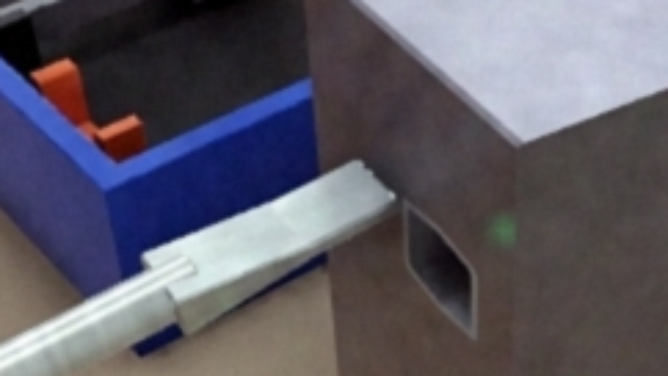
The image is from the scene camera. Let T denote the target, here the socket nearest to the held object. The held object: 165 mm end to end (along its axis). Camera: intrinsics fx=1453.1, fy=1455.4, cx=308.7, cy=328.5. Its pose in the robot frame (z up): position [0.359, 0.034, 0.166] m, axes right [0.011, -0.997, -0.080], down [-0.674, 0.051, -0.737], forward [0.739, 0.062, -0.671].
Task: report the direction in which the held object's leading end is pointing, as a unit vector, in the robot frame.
[0.48, -0.87, 0.12]
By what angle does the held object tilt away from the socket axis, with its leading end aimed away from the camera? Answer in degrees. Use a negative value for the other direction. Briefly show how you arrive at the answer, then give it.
If it were straight, the held object would be seen about 68° from end-on
It's seen about 72° from end-on
Its back end leans 72 - 68 = 4° away from the camera, so its leading end points toward the camera
=> -4
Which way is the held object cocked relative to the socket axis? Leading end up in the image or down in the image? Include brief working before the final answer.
Leading end at (380, 184)
30 mm back along its center line: (127, 313)
If it were straight, that would be at (117, 284)
The difference has a component of 30.7 px down in the image
At about 10.0 px/mm, that's 30.7 / 10.0 = 3.1 mm
Its back end leans asin(3.1 / 30) = 6° that way, so its leading end points up in the image
=> up
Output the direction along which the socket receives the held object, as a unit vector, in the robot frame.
[0.47, -0.88, 0.00]
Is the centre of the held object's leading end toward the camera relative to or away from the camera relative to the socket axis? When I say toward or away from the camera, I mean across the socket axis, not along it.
away
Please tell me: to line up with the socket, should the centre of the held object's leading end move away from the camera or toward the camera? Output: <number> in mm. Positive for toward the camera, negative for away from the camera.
5.2
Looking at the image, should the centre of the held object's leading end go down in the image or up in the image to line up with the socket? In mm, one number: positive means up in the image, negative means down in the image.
-10.4
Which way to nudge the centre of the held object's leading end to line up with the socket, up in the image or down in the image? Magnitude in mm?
down, 10.4 mm
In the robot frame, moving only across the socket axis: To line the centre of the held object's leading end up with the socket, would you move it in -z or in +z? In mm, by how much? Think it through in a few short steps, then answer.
Move down in the image ≈ 10.4 mm, along [-0.59, -0.31, -0.74]
Move away from the camera ≈ -5.2 mm, along [0.66, 0.35, -0.67]
z: 10.4 × -0.74 + -5.2 × -0.67 = -4.2 mm
=> -z, 4.2 mm
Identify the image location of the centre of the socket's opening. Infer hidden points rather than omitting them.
(438, 268)
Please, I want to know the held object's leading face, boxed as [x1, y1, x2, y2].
[357, 156, 403, 213]
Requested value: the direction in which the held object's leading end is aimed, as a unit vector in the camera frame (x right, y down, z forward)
[0.86, -0.46, 0.22]
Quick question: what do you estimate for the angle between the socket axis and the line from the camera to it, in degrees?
68°
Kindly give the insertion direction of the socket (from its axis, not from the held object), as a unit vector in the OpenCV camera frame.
[0.89, -0.36, 0.29]
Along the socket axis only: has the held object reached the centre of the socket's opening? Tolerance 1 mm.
yes
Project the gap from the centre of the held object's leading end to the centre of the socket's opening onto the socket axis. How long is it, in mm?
0.6 mm
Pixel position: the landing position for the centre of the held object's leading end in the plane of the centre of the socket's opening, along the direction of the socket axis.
(385, 182)
